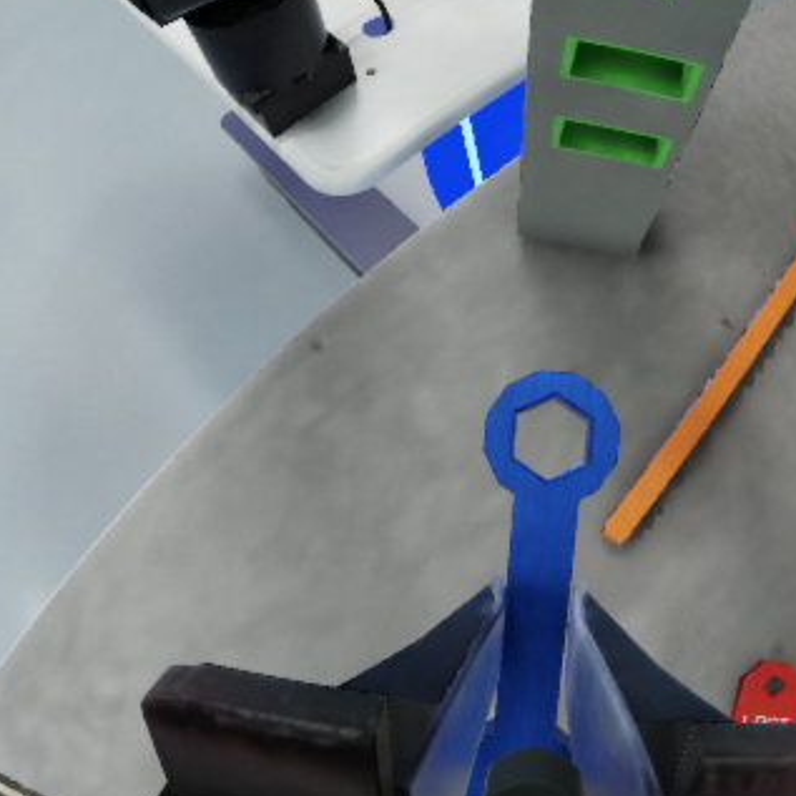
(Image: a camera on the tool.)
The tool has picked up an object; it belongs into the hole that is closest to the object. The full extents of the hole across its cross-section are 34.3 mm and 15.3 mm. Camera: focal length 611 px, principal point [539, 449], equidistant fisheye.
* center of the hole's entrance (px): [630, 69]
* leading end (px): [557, 374]
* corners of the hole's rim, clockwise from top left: [574, 40], [694, 65], [681, 99], [569, 75]
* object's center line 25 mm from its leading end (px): [546, 486]
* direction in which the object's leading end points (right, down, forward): [0.09, -1.00, 0.02]
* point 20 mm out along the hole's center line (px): [623, 117]
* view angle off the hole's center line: 44 degrees
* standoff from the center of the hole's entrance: 96.6 mm
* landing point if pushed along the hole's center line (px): [610, 66]
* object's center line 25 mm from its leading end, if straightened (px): [537, 484]
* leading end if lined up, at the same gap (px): [583, 378]
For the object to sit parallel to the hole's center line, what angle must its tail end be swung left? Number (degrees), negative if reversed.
+4
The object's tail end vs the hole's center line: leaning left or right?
right
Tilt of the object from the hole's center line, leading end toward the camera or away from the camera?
toward
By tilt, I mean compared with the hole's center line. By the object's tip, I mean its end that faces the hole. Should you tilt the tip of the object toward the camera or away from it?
away
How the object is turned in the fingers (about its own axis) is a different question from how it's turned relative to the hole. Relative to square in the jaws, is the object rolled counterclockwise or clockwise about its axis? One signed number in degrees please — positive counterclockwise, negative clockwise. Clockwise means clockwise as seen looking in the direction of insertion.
-1
